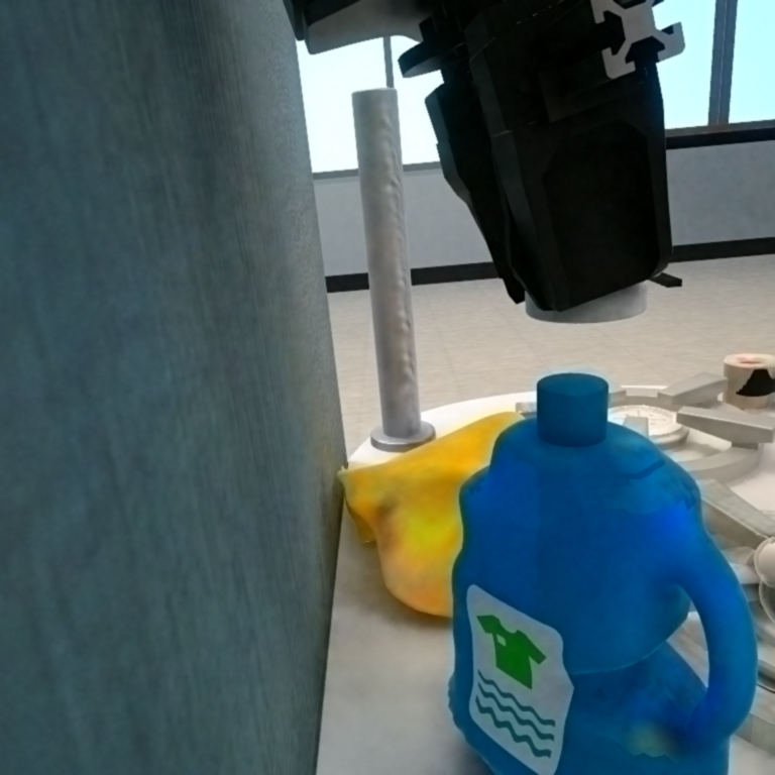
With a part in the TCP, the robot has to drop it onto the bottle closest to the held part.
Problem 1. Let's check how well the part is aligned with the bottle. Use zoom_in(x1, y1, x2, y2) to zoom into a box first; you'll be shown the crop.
zoom_in(480, 250, 670, 440)
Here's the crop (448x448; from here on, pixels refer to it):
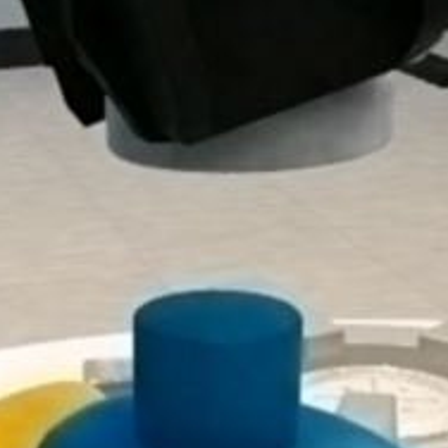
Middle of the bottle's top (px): [216, 312]
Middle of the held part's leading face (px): [246, 142]
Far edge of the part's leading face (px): [246, 114]
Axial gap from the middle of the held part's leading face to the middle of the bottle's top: 16.0 mm
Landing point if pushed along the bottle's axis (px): [245, 310]
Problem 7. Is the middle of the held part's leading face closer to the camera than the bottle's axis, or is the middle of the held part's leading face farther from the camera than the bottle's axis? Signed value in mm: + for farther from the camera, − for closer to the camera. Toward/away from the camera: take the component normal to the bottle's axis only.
0.8
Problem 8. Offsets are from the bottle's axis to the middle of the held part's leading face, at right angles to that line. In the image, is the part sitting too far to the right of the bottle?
Yes
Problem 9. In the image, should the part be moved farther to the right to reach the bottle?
No
